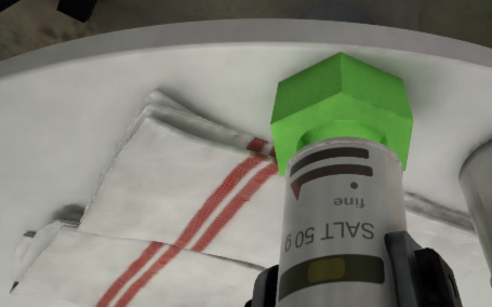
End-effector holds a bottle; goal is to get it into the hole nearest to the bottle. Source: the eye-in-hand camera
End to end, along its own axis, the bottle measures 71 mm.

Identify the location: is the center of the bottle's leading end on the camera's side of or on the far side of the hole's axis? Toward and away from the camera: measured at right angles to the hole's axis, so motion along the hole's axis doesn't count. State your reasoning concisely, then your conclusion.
Leading end at (344, 172), hole at (342, 150)
Gap along the axis ≈ 32.1 mm
Pushed straight in, it lands at (341, 113)
Its miss has a component of 36.5 px towards the camera
Scale that way ≈ 1.36 px/mm
Offset = 36.5 / 1.36 = 26.8 mm
Answer: camera's side

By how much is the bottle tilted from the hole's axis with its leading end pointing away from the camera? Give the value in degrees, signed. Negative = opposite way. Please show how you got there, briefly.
If it were straight, the bottle would be seen about 55° from end-on
It's seen about 55° from end-on
Its back end leans 55 - 55 = 0°
Answer: 0

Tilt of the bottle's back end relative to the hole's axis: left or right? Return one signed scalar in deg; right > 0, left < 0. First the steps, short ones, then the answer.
Leading end at (344, 172)
30 mm back along its center line: (346, 254)
If it were straight, that would be at (347, 254)
The difference has a component of 1.0 px left
At about 3.09 px/mm, that's 1.0 / 3.09 = 0.3 mm
Its back end leans asin(0.3 / 30) = 1° that way, so its leading end points right
Answer: -1
